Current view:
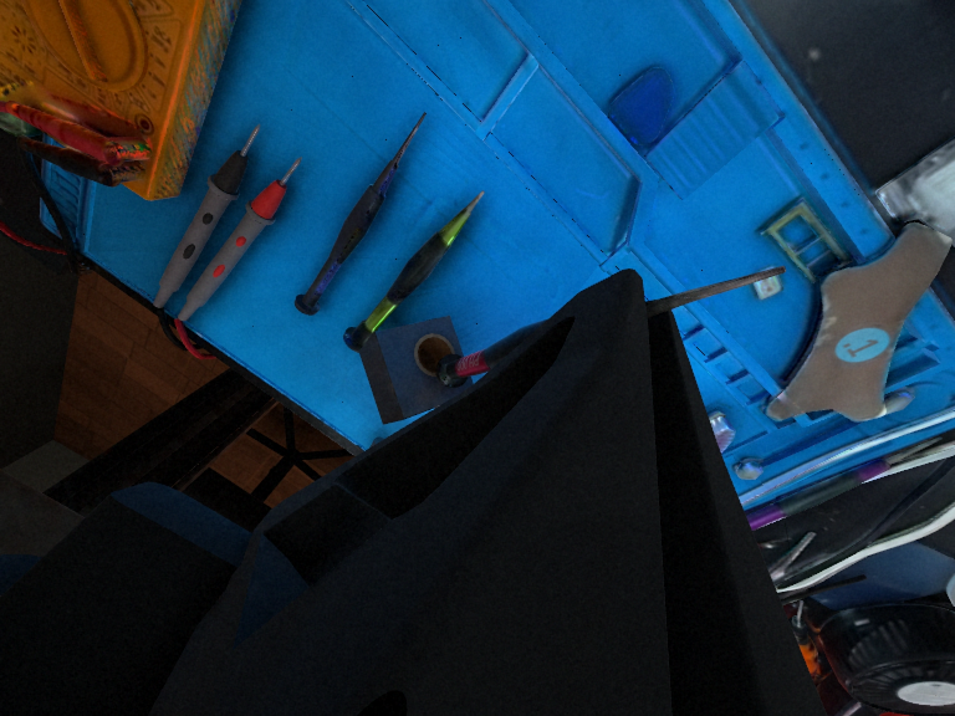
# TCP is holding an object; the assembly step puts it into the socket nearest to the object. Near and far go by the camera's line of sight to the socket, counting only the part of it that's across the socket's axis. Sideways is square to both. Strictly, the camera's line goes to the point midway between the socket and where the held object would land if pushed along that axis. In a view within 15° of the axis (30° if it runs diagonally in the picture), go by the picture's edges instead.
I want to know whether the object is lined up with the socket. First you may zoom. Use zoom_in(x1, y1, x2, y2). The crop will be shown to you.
zoom_in(380, 300, 530, 450)
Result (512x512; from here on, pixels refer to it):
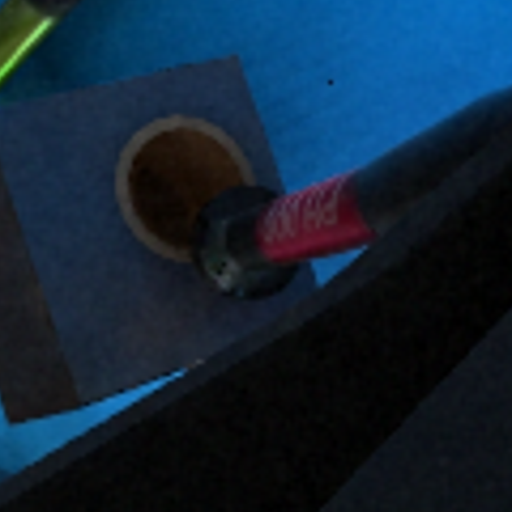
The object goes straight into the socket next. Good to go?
Not yet. Swing the object's back end 3 degrees up in the image and 5 degrees away from the camera, pivoting on its leading end. Move the object 10 mm up in the image and 1 mm toward the camera. Then guide it straight in.
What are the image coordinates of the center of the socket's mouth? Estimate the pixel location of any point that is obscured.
x=189, y=188
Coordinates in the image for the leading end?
x=239, y=245
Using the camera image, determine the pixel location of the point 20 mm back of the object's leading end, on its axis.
x=302, y=226
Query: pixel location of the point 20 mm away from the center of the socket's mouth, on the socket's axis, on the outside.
x=251, y=149
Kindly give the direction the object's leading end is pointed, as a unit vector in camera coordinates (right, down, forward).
[-0.44, 0.15, 0.89]
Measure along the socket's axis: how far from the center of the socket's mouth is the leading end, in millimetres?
4 mm
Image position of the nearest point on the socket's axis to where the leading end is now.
x=199, y=182
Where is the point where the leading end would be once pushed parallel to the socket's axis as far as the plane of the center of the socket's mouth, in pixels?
x=228, y=250
